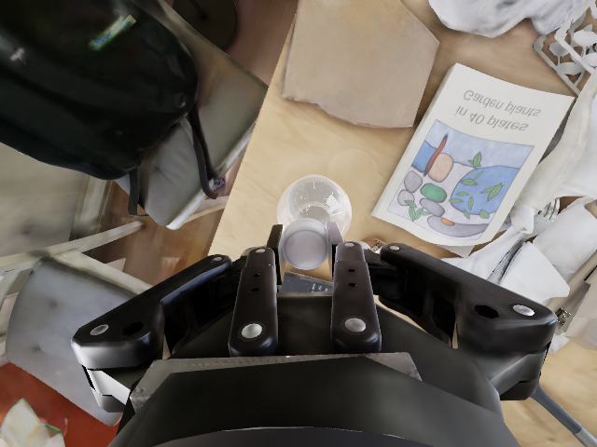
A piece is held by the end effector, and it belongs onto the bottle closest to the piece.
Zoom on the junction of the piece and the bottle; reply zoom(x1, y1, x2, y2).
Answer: zoom(260, 170, 360, 270)
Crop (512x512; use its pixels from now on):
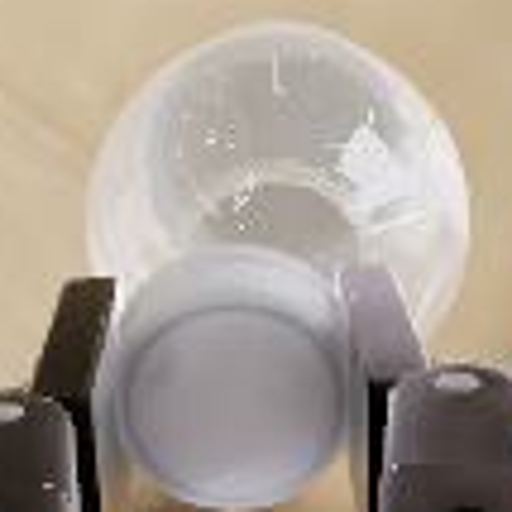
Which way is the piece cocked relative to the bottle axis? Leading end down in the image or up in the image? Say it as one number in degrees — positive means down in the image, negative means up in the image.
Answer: -10
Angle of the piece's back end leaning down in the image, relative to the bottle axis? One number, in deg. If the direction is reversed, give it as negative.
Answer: 10
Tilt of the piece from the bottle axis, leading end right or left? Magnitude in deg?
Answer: Left, 2 degrees
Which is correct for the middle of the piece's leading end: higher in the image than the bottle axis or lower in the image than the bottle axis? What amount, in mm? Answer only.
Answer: Lower, 6 mm
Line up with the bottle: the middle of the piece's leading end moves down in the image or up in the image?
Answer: Up
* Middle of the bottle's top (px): [275, 259]
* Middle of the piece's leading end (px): [234, 358]
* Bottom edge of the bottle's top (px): [274, 358]
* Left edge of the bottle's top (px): [173, 258]
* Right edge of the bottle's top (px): [378, 260]
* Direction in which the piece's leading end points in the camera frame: [0.02, -0.36, 0.93]
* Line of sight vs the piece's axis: 25 degrees
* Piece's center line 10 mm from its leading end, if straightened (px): [231, 381]
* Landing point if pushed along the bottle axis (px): [241, 304]
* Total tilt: 11 degrees
